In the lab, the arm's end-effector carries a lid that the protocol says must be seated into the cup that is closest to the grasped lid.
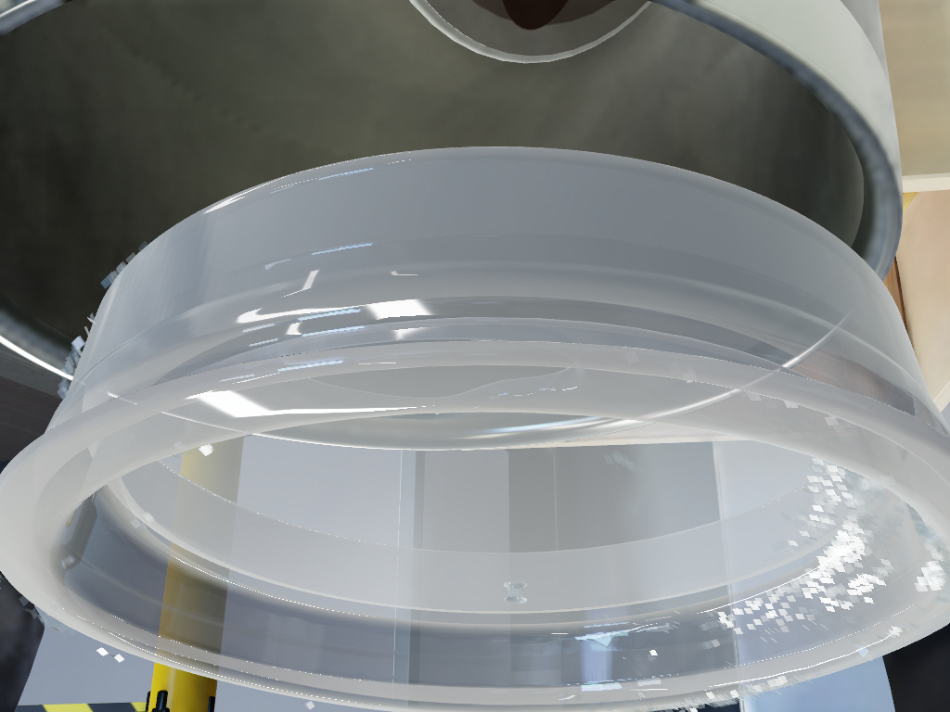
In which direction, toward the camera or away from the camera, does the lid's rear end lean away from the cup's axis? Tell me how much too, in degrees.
8° toward

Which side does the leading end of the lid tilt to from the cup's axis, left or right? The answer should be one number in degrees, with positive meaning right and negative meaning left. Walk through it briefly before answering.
Leading end at (490, 417)
20 mm back along its center line: (489, 635)
If it were straight, that would be at (491, 641)
The difference has a component of 3.4 px left
At about 12.09 px/mm, that's 3.4 / 12.09 = 0.3 mm
Its rear end leans asin(0.3 / 20) = 1° that way, so its leading end points right
Final answer: 1

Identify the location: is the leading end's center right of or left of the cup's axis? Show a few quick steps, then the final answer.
Leading end at (490, 417), cup at (406, 306)
Gap along the axis ≈ 6.3 mm
Pushed straight in, it lands at (490, 355)
Its miss has a component of 84.7 px right
Scale that way ≈ 11.1 px/mm
Offset = 84.7 / 11.1 = 7.6 mm
Final answer: right

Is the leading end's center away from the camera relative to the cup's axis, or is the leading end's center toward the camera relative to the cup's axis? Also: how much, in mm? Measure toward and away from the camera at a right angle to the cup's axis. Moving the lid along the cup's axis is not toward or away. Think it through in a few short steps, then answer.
Leading end at (490, 417), cup at (406, 306)
Gap along the axis ≈ 6.3 mm
Pushed straight in, it lands at (490, 355)
Its miss has a component of 47.9 px away from the camera
Scale that way ≈ 4.71 px/mm
Offset = 47.9 / 4.71 = 10.2 mm
Final answer: 10.2 mm away

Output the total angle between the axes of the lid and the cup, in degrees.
8
